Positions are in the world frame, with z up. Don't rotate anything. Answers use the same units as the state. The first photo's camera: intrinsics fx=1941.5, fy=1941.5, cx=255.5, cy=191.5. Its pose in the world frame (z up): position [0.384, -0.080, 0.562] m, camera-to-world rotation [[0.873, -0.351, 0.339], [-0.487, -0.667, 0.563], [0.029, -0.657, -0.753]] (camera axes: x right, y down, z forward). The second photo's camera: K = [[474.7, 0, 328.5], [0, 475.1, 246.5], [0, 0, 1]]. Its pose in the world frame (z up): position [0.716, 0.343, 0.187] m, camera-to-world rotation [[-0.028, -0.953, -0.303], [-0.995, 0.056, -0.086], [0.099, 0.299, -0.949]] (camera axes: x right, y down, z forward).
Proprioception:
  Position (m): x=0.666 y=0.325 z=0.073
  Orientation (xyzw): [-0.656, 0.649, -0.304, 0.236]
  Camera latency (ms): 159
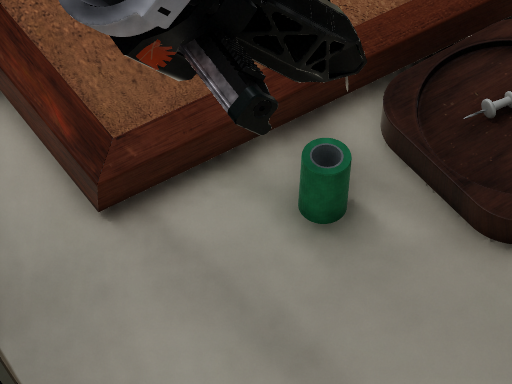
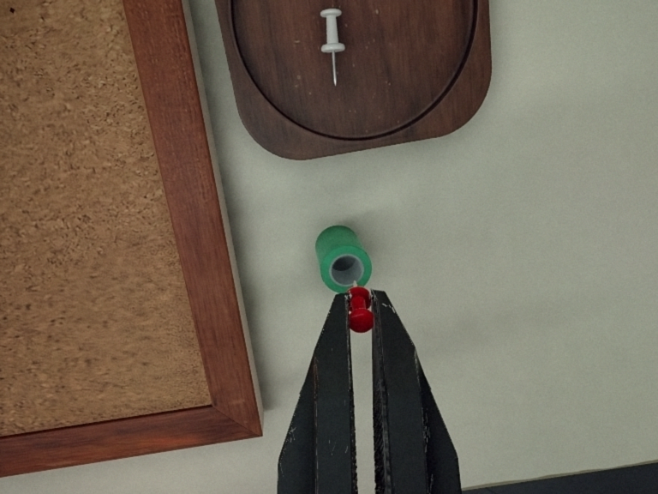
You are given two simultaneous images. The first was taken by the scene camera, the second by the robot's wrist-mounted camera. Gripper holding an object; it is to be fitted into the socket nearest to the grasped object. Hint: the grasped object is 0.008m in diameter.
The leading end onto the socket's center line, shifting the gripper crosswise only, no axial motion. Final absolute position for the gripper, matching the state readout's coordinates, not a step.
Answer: x=0.658 y=0.323 z=0.073
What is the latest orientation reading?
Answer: [-0.656, 0.649, -0.304, 0.236]
